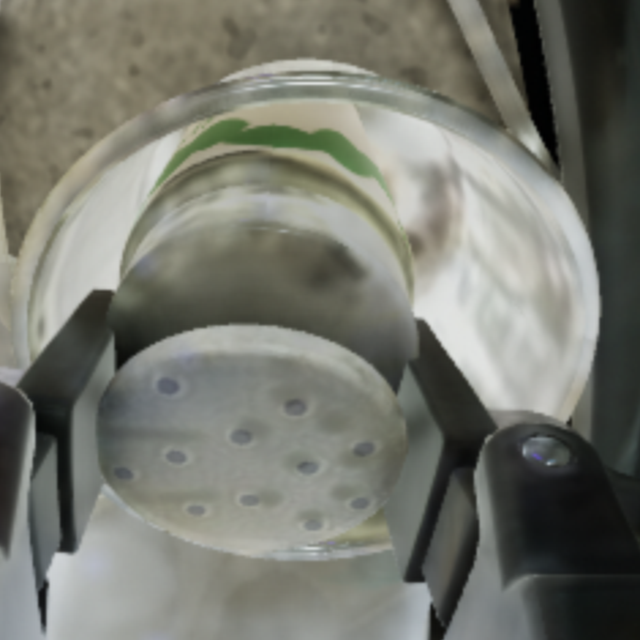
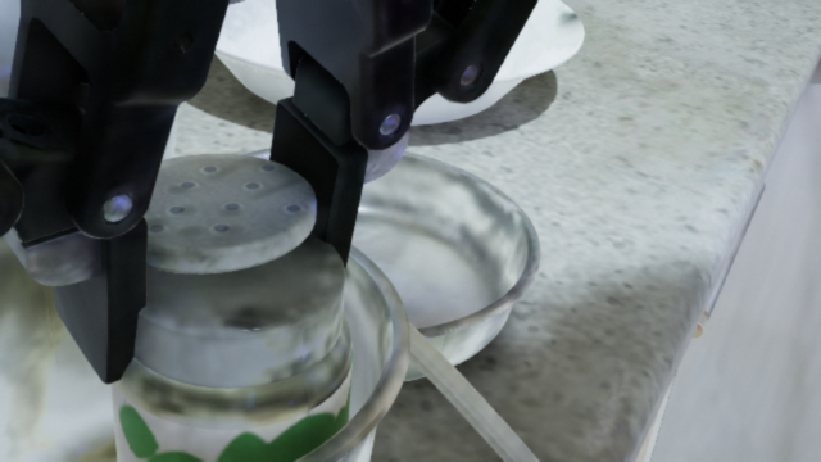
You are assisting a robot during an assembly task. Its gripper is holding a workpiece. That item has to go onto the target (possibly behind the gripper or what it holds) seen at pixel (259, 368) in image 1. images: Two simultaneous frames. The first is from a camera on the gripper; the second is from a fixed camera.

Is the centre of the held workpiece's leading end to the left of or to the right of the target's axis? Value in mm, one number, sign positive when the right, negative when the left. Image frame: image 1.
-0.2

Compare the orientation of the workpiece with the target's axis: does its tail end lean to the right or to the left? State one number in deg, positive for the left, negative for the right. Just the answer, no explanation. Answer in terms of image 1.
-1

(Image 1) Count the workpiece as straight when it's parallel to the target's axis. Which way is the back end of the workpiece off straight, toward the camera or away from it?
Away from the camera, by 3°.

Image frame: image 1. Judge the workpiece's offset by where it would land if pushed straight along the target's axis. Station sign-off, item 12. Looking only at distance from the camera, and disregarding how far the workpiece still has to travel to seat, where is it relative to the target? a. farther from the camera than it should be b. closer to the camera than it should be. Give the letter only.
a

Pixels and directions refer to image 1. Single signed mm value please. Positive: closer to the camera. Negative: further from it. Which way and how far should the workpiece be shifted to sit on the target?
8.1
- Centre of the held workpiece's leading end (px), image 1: (250, 441)
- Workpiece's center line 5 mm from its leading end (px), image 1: (248, 470)
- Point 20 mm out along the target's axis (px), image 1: (246, 485)
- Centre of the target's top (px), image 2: (233, 264)
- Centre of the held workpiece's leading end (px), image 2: (210, 220)
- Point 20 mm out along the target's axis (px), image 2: (233, 166)
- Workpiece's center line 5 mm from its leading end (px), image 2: (208, 196)
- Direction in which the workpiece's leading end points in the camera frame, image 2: [-0.05, 0.87, 0.49]
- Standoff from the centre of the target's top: 5.3 mm
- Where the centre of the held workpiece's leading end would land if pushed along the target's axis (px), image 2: (210, 244)
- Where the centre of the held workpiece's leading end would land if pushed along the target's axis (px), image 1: (253, 414)

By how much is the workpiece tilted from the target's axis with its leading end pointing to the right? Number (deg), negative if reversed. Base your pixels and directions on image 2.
2
